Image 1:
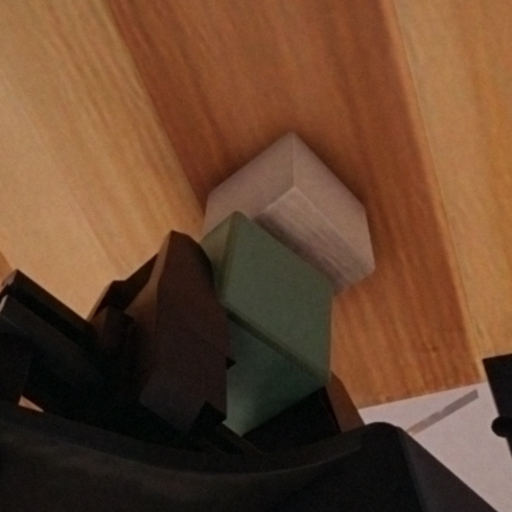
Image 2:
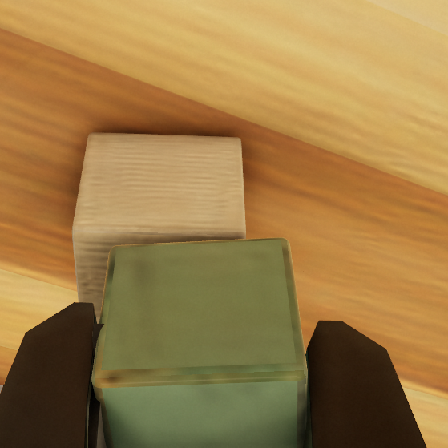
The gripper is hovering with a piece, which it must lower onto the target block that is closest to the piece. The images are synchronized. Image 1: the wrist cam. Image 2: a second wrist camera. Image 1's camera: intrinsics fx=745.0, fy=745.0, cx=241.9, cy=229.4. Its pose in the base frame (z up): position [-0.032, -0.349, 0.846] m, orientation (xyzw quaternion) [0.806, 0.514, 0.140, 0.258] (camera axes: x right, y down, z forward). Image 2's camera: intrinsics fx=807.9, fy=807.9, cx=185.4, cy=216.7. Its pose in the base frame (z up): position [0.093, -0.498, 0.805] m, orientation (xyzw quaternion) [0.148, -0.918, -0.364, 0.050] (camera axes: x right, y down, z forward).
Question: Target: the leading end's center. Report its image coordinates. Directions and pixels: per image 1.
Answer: (241, 280)

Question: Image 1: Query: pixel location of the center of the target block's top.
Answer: (287, 264)

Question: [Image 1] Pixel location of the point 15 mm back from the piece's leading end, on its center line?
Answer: (233, 329)

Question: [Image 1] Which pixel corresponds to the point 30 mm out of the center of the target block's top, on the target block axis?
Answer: (288, 354)

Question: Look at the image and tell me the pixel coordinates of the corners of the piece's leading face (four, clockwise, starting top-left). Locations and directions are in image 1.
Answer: (150, 279), (237, 205), (335, 282), (245, 345)

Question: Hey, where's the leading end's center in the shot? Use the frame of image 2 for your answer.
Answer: (204, 305)

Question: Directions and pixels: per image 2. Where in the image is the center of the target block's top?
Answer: (158, 291)

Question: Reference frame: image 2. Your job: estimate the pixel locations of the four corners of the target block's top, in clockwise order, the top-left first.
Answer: (69, 231), (247, 236), (235, 344), (80, 339)

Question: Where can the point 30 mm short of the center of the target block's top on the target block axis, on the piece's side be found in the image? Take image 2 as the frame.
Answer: (150, 435)

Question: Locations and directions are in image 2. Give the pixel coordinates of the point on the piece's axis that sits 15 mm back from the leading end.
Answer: (204, 372)

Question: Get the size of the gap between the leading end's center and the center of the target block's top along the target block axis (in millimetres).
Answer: 8.7 mm

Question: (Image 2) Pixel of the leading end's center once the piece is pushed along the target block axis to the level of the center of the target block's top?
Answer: (204, 268)

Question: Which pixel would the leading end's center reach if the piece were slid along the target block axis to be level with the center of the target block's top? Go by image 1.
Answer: (243, 257)

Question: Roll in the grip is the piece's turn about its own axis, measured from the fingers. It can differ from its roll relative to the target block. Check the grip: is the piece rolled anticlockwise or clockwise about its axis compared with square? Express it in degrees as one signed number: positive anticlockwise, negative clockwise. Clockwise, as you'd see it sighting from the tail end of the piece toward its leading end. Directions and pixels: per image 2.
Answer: 6

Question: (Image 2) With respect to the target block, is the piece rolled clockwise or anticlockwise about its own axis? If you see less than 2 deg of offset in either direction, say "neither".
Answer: anticlockwise

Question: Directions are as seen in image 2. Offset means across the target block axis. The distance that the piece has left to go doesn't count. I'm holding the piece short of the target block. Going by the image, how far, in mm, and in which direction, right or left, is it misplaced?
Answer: 8.2 mm, right

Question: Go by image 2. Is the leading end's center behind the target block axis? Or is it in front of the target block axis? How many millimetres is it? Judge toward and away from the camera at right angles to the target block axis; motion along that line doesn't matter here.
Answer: in front, 6.5 mm

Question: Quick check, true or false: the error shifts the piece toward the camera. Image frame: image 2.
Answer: True

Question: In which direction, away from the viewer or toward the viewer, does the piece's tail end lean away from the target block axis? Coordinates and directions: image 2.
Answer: toward

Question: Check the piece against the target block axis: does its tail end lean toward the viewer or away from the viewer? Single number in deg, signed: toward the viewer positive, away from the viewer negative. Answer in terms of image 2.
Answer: 6

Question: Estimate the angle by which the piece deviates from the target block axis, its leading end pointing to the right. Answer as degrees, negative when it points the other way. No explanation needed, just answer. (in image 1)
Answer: 4

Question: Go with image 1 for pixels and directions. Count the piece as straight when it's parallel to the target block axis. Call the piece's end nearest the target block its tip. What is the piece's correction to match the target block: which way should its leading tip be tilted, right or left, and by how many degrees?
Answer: Left, 4 degrees
